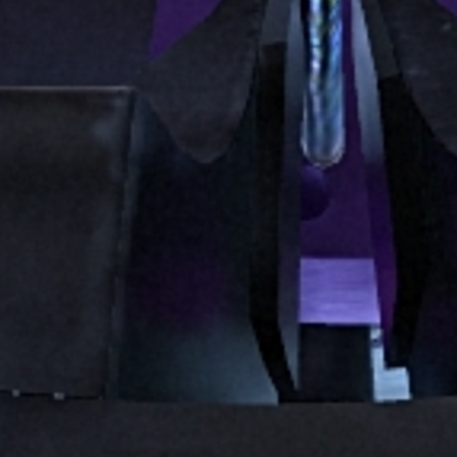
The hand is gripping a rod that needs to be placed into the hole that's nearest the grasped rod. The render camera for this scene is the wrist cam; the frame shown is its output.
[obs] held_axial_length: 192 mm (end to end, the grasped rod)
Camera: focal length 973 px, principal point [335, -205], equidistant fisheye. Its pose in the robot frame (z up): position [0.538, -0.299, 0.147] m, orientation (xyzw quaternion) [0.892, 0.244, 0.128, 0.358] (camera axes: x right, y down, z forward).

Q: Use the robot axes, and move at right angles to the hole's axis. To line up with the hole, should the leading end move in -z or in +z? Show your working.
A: Move right ≈ -4.5 mm, along [0.85, 0.53, -0.01]
Move away from the camera ≈ -5.7 mm, along [-0.01, -0.01, -1.00]
z: -4.5 × -0.01 + -5.7 × -1.0 = 5.7 mm
So: +z
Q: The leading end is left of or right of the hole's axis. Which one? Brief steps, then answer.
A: Leading end at [323, 146], hole at [303, 192]
Gap along the axis ≈ 9.7 mm
Pushed straight in, it lands at [324, 165]
Its miss has a component of 22.2 px right
Scale that way ≈ 4.98 px/mm
Offset = 22.2 / 4.98 = 4.5 mm
So: Right
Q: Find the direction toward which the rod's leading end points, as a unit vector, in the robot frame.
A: [0.51, -0.86, 0.01]
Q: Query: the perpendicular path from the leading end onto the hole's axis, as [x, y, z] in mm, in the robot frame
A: [-3.7, -2.3, 5.8]
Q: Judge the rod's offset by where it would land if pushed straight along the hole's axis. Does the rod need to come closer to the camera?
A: Yes.
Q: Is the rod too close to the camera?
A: No.
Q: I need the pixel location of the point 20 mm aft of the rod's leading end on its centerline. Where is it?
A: [324, 98]
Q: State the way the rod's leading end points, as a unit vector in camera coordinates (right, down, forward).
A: [-0.02, 0.72, 0.69]
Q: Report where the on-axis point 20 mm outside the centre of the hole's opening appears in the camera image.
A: [299, 152]
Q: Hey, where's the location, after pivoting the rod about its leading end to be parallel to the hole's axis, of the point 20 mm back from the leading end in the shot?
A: [321, 99]
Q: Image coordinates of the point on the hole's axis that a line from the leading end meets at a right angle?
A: [301, 174]
